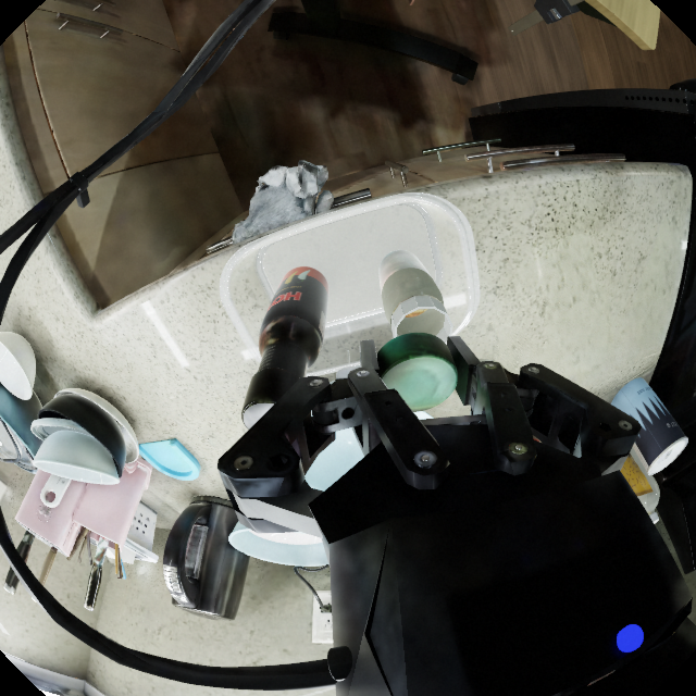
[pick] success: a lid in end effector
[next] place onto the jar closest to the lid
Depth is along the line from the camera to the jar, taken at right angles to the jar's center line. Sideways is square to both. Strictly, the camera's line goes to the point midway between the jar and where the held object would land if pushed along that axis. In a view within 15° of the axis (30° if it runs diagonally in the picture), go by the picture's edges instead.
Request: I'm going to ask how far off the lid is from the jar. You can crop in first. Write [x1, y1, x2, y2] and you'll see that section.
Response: [300, 270, 460, 430]
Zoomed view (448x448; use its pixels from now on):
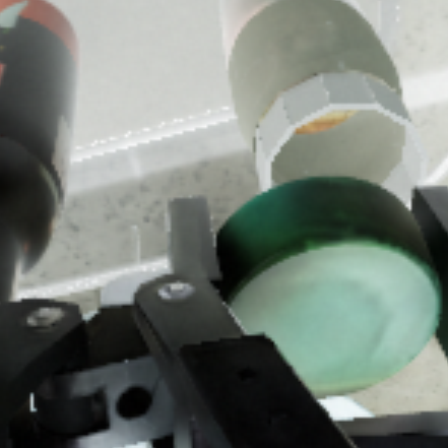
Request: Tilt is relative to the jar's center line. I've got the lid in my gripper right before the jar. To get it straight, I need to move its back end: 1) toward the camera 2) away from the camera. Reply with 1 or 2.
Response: 1
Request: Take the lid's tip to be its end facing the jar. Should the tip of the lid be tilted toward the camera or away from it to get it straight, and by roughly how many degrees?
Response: Away from the camera, 3°
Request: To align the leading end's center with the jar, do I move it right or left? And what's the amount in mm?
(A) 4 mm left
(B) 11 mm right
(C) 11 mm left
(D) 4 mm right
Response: B
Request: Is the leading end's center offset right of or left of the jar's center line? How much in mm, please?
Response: left, 11 mm
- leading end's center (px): (313, 262)
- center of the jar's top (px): (346, 177)
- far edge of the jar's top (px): (364, 241)
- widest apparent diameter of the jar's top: 169 px
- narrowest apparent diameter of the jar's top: 137 px
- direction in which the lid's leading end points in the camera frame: [-0.01, -0.63, 0.78]
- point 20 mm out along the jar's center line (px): (366, 233)
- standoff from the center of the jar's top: 27 mm
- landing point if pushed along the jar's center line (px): (292, 182)
